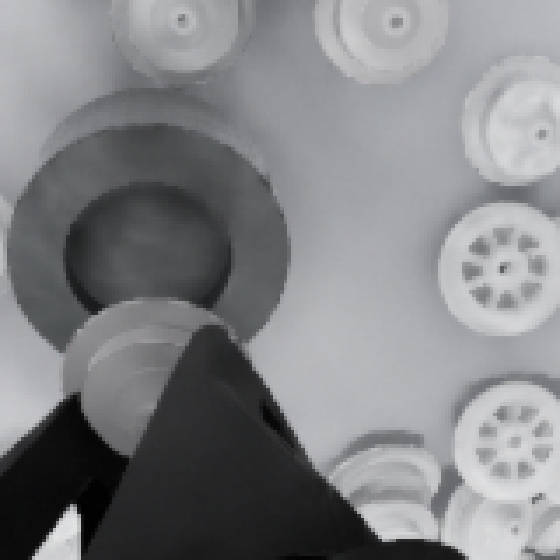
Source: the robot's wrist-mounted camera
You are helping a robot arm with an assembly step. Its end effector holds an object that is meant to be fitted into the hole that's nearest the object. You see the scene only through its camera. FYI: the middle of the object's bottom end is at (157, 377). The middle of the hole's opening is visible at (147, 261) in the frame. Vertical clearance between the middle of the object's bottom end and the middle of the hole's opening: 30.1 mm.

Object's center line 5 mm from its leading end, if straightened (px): (157, 395)
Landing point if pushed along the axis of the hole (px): (156, 293)
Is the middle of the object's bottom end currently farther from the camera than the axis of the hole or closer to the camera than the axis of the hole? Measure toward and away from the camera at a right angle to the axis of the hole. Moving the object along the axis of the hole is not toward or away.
Farther
